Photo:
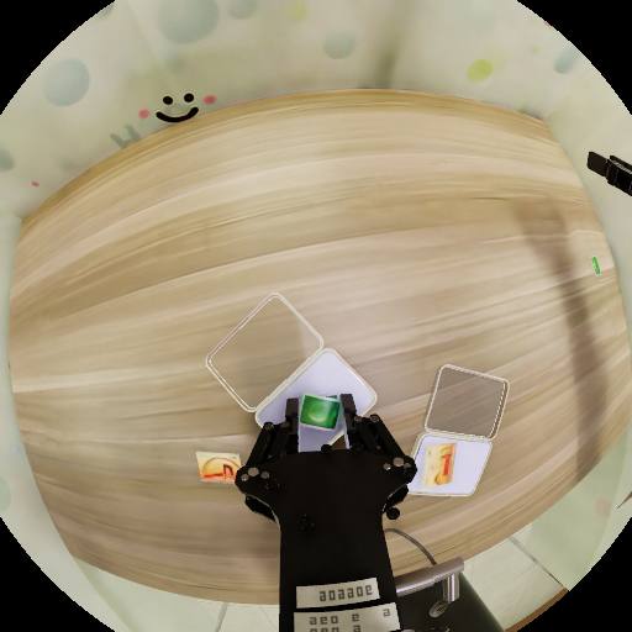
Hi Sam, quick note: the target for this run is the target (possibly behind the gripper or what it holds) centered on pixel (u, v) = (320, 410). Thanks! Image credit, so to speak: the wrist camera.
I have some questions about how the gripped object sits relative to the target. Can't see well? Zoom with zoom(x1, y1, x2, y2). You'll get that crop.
zoom(240, 340, 370, 470)
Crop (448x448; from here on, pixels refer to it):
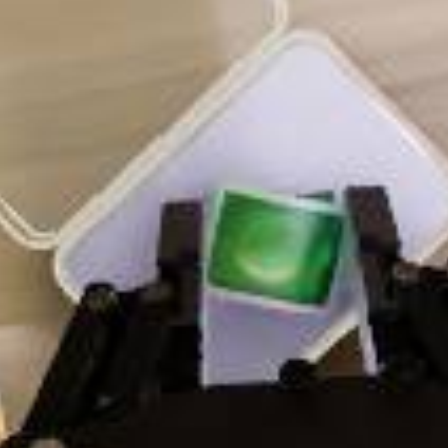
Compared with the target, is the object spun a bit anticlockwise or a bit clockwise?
clockwise
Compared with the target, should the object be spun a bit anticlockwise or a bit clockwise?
anticlockwise
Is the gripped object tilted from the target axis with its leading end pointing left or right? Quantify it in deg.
Can't tell exactly from this view: somewhere between 23° left and 10° right. A closer look or another angle would help.
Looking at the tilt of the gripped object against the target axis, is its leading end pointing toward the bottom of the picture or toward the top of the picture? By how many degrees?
Hard to tell from this view: probably between 16° up and 16° down. A closer look or another angle would help.
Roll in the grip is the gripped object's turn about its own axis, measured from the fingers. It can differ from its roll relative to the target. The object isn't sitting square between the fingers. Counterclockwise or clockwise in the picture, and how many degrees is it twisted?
Clockwise, 16°
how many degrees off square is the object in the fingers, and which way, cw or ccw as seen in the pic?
16° cw
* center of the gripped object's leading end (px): (275, 249)
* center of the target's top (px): (277, 244)
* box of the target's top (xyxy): [201, 180, 352, 305]
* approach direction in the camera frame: [0.00, 0.14, 0.99]
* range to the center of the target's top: 19.5 cm
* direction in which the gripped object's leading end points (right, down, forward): [-0.01, 0.16, 0.99]
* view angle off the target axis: 13°
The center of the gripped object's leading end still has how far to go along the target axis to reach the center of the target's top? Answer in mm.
Hard to tell when looking along the axis: roughly 0 to 10 mm. A side view would help.
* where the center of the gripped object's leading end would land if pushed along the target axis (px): (275, 244)
